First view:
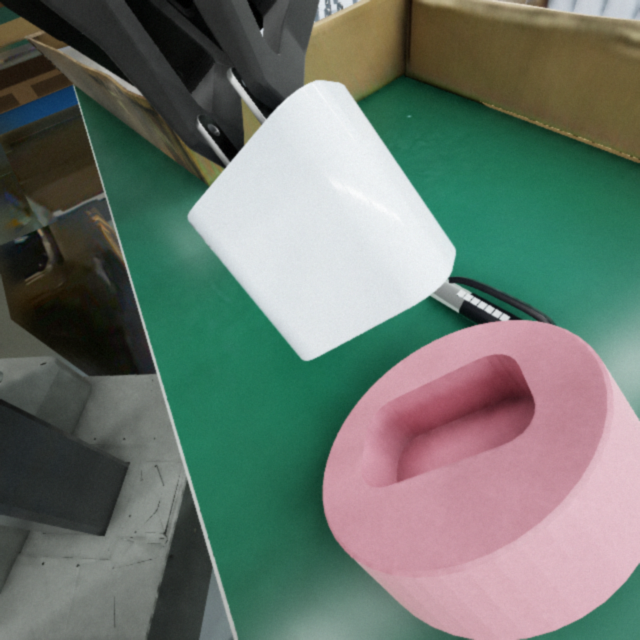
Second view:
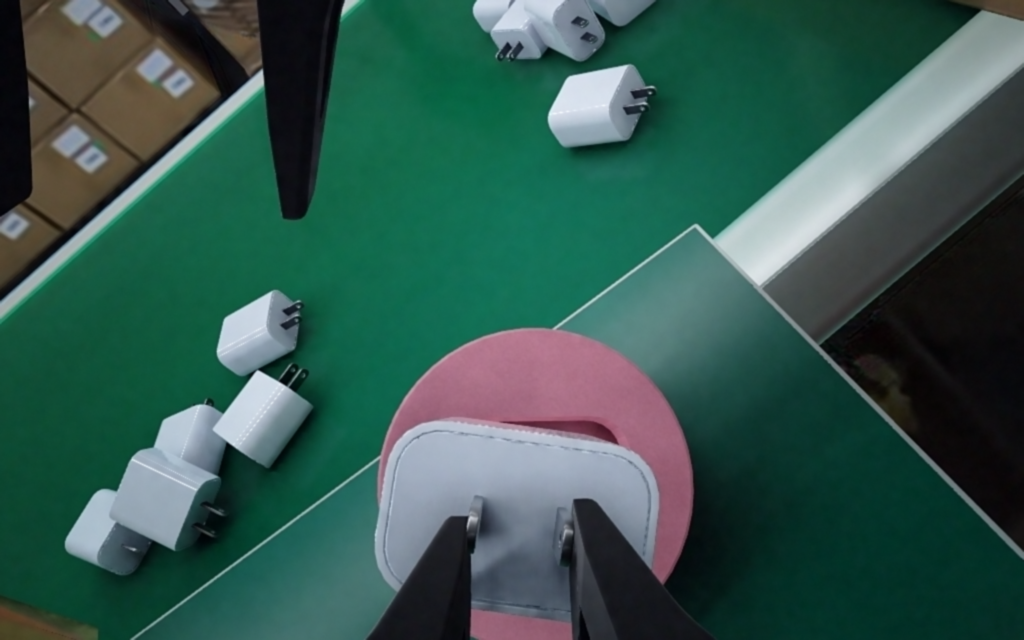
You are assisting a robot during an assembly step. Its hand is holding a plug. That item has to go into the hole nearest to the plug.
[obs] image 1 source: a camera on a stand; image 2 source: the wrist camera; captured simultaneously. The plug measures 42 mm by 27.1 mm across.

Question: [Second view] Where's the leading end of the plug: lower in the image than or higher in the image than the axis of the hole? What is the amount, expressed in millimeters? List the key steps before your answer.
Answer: Leading end at (514, 492), hole at (535, 483)
Gap along the axis ≈ 34.2 mm
Pushed straight in, it lands at (513, 489)
Its miss has a component of 5.6 px toward the bottom of the picture
Scale that way ≈ 4.16 px/mm
Offset = 5.6 / 4.16 = 1.3 mm
Answer: Lower, 1.3 mm

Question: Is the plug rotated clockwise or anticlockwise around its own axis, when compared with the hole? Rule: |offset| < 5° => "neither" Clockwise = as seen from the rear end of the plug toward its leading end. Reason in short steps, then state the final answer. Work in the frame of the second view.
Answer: Across its leading end, its midline runs from (412, 477) to (617, 506)
Matched to the hole, that would run from (411, 493) to (617, 490)
So it's rolled about 9° clockwise
Answer: Clockwise

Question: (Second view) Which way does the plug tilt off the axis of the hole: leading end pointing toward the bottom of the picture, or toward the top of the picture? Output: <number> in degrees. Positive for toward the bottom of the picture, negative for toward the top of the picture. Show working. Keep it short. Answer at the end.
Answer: Leading end at (514, 492)
50 mm back along its center line: (518, 530)
If it were straight, that would be at (517, 500)
The difference has a component of 29.8 px toward the bottom of the picture
At about 7.27 px/mm, that's 29.8 / 7.27 = 4.1 mm
Its rear end leans asin(4.1 / 50) = 5° that way, so its leading end points toward the top of the picture
Answer: -5

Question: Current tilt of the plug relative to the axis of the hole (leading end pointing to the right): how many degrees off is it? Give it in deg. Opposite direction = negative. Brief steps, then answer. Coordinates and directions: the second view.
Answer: Leading end at (514, 492)
50 mm back along its center line: (518, 530)
If it were straight, that would be at (517, 500)
The difference has a component of 1.3 px to the right
At about 7.07 px/mm, that's 1.3 / 7.07 = 0.2 mm
Its rear end leans asin(0.2 / 50) = 0° that way
Answer: 0

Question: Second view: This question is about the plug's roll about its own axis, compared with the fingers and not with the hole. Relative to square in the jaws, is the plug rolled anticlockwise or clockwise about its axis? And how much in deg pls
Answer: Clockwise, 8°
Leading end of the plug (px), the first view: (376, 308)
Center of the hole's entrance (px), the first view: (436, 417)
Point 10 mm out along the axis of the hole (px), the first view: (414, 391)
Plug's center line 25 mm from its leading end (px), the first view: (311, 222)
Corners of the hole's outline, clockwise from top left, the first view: (369, 410), (509, 344), (547, 429), (357, 496)
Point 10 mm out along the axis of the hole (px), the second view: (537, 484)
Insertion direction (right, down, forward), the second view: [0.00, 0.19, 0.98]
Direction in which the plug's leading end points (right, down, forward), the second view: [-0.01, 0.11, 0.99]
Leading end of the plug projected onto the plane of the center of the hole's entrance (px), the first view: (454, 406)
